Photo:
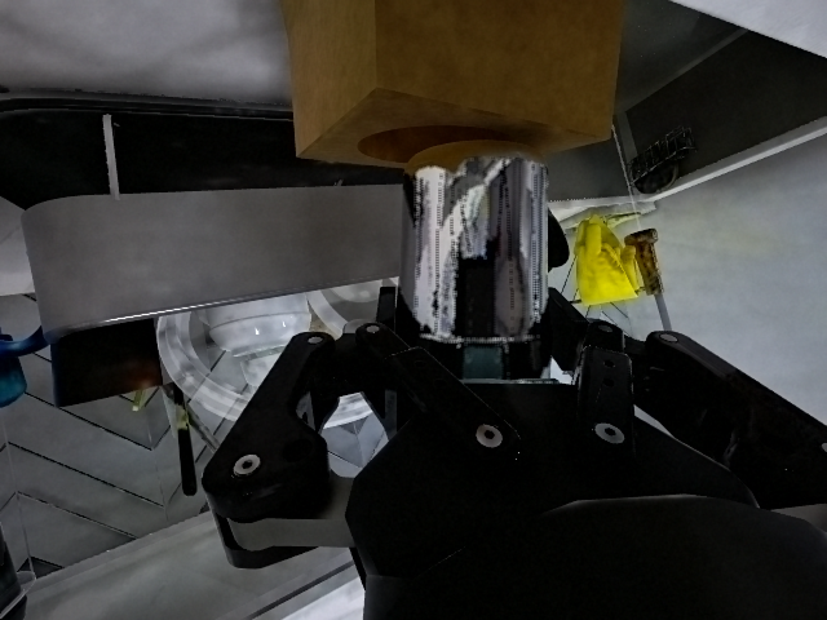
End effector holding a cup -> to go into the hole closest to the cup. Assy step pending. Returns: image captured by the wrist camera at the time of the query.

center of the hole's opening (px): [435, 149]
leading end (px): [473, 160]
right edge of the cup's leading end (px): [541, 158]
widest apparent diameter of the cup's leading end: 134 px
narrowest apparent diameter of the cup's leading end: 38 px
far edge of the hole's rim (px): [438, 164]
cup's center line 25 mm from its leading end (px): [472, 222]
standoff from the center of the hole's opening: 4.8 mm
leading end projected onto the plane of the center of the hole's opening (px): [474, 147]
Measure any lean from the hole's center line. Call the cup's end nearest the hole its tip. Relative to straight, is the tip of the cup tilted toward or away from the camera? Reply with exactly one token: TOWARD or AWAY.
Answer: AWAY
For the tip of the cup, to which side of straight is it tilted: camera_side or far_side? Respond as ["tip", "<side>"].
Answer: ["tip", "far_side"]
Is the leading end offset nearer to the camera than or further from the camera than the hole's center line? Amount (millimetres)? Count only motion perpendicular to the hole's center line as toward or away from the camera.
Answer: Unclear from this view: somewhere between 4.0 mm nearer and 5.0 mm further. A closer look or another angle would help.
